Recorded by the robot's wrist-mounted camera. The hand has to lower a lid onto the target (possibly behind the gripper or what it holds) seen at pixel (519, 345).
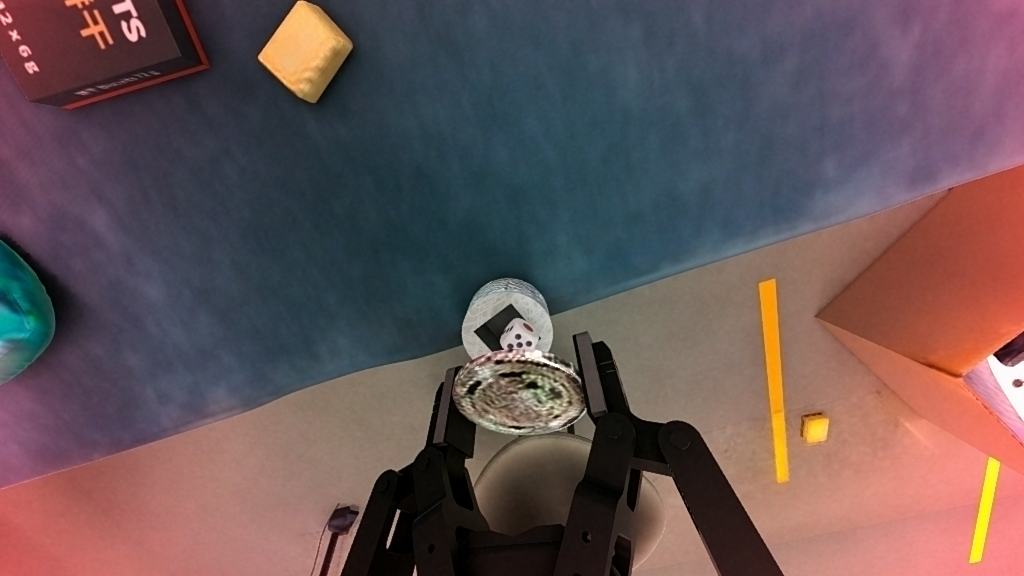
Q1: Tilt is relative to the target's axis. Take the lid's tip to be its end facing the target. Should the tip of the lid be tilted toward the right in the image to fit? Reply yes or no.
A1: no
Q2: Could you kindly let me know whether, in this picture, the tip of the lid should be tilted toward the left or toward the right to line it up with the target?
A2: The tip should be tilted toward the left.
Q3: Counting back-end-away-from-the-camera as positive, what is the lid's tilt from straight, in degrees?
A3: 19.5 degrees
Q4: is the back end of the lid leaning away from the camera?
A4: yes
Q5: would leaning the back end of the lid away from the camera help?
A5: no
